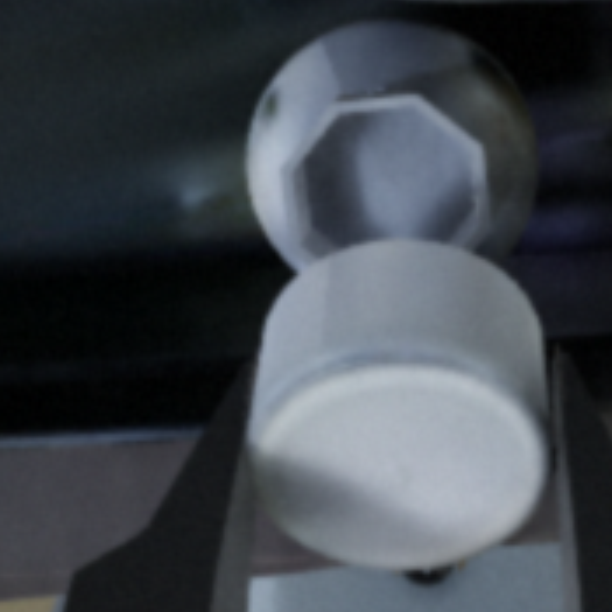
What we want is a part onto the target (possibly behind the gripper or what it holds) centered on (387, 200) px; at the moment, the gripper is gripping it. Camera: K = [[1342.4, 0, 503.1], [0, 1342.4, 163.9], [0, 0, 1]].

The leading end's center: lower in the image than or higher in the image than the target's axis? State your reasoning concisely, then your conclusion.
Leading end at x=405, y=349, target at x=387, y=200
Gap along the axis ≈ 17.9 mm
Pushed straight on, it lands at x=407, y=314
Its miss has a component of 114.0 px down in the image
Scale that way ≈ 7.8 px/mm
Offset = 114.0 / 7.8 = 14.6 mm
Answer: Lower
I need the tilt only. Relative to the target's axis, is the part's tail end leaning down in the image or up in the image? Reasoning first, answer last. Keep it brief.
Leading end at x=405, y=349
10 mm back along its center line: x=405, y=412
If it were straight, that would be at x=403, y=373
The difference has a component of 42.2 px down in the image
At about 9.1 px/mm, that's 42.2 / 9.1 = 4.6 mm
Its tail end leans asin(4.6 / 10) = 27° that way, so its leading end points up in the image
Answer: Down
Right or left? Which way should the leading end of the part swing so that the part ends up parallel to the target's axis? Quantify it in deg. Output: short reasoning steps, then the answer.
Leading end at x=405, y=349
10 mm back along its center line: x=405, y=412
If it were straight, that would be at x=403, y=373
The difference has a component of 1.0 px right
At about 9.37 px/mm, that's 1.0 / 9.37 = 0.1 mm
Its tail end leans asin(0.1 / 10) = 1° that way, so its leading end points left
Answer: 1° right
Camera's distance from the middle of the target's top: 16.9 cm
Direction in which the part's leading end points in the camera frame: [-0.06, -0.56, 0.82]
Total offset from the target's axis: 14.8 mm
